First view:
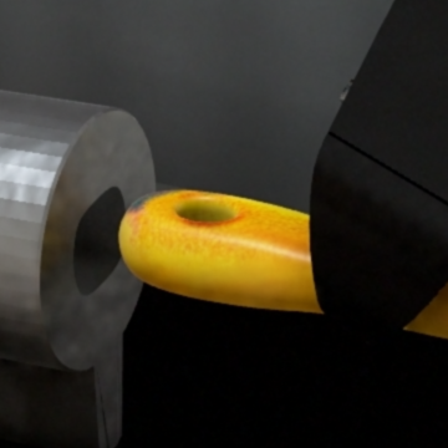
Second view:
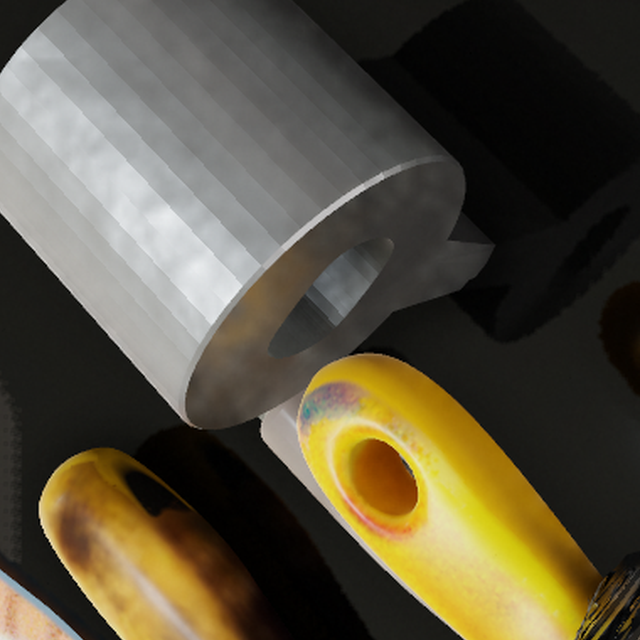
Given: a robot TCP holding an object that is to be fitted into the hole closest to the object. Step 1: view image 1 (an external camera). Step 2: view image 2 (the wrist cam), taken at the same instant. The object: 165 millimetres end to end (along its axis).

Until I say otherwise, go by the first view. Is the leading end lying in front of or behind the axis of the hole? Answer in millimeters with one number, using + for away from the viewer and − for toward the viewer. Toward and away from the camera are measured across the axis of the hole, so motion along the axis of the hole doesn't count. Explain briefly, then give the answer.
The first view: leading end at (121, 229), hole at (100, 240)
The second view: leading end at (319, 370), hole at (331, 298)
Let g be the gap along the axis, d the offset away from the first view's camera, and s the offset downward in the first view
s ≈ -2.6 mm
In the first view it looks 3.2 mm out along the axis: 0.91 g + 0.41 d = 3.2
In the second view it looks -7.1 mm across the axis (right is positive): 1.0 d - 0.07 s = -7.1
Solving: g = 6.8 mm, d = -7.3 mm
=> -7.3

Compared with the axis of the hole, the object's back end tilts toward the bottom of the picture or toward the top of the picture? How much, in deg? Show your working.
Leading end at (121, 229)
30 mm back along its center line: (282, 260)
If it were straight, that would be at (283, 257)
The difference has a component of 3.0 px toward the bottom of the picture
At about 5.99 px/mm, that's 3.0 / 5.99 = 0.5 mm
Its back end leans asin(0.5 / 30) = 1° that way, so its leading end points toward the top of the picture
=> down, 1°

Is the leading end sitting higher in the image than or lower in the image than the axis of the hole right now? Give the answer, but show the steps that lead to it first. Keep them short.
Leading end at (121, 229), hole at (100, 240)
Gap along the axis ≈ 6.8 mm
Pushed straight in, it lands at (85, 223)
Its miss has a component of 15.1 px toward the top of the picture
Scale that way ≈ 5.74 px/mm
Offset = 15.1 / 5.74 = 2.6 mm
=> higher
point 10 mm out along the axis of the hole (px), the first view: (151, 250)
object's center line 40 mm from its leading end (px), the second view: (544, 617)
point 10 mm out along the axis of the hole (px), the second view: (384, 353)
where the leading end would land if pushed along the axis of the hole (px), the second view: (284, 332)
